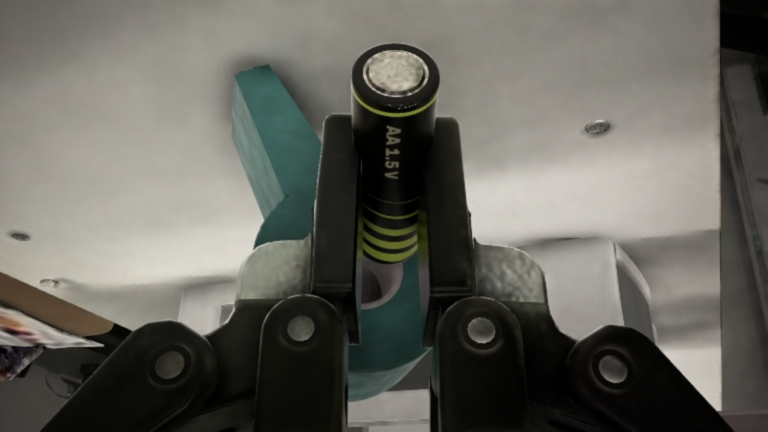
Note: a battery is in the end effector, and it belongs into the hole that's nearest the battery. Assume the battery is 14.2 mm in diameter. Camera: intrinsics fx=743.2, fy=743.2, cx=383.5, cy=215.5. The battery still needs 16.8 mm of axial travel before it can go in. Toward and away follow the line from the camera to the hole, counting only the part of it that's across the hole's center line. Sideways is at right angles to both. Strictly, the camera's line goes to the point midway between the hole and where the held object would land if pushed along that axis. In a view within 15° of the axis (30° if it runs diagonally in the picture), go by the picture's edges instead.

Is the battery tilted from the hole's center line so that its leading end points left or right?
right
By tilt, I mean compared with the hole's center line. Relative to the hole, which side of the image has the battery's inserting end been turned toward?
Right
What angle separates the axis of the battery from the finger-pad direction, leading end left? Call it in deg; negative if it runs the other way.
1
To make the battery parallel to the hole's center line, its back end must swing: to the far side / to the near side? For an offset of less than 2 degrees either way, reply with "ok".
near side
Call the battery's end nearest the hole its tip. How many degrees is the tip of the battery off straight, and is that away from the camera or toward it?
3°, toward the camera
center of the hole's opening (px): (359, 266)
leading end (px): (387, 240)
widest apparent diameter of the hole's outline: 77 px
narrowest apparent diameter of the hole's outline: 70 px
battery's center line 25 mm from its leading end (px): (390, 169)
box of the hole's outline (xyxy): [320, 231, 397, 303]
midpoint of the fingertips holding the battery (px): (390, 146)
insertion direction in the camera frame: [-0.20, 0.43, 0.88]
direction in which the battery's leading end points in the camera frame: [-0.02, 0.55, 0.83]
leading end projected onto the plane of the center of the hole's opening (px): (372, 269)
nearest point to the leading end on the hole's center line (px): (373, 237)
